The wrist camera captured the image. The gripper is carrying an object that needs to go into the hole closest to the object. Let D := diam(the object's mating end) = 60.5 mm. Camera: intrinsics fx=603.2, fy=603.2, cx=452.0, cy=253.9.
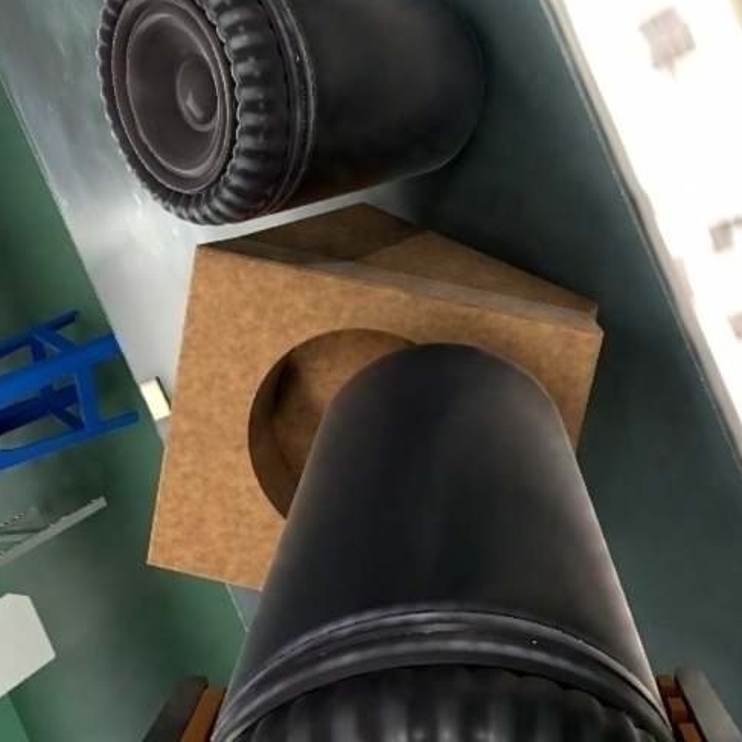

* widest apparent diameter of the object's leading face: 235 px
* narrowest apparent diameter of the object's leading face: 199 px
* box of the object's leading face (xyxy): [324, 340, 558, 539]
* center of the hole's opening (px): [361, 442]
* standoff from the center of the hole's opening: 0.9 cm
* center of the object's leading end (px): [441, 446]
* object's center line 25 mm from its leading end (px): [442, 519]
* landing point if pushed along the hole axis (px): [444, 431]
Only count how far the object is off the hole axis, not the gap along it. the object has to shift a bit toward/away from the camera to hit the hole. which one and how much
away, 10 mm
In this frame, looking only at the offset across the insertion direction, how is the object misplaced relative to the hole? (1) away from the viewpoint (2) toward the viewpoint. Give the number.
2
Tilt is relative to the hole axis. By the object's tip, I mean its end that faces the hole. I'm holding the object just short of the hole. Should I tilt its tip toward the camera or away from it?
Away from the camera.
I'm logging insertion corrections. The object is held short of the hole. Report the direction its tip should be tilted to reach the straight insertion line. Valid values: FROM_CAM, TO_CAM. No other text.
FROM_CAM
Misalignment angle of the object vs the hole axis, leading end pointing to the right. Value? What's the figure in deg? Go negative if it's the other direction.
-8
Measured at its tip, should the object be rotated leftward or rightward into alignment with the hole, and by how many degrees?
Rightward, 8°
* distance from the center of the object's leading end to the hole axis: 2.2 cm
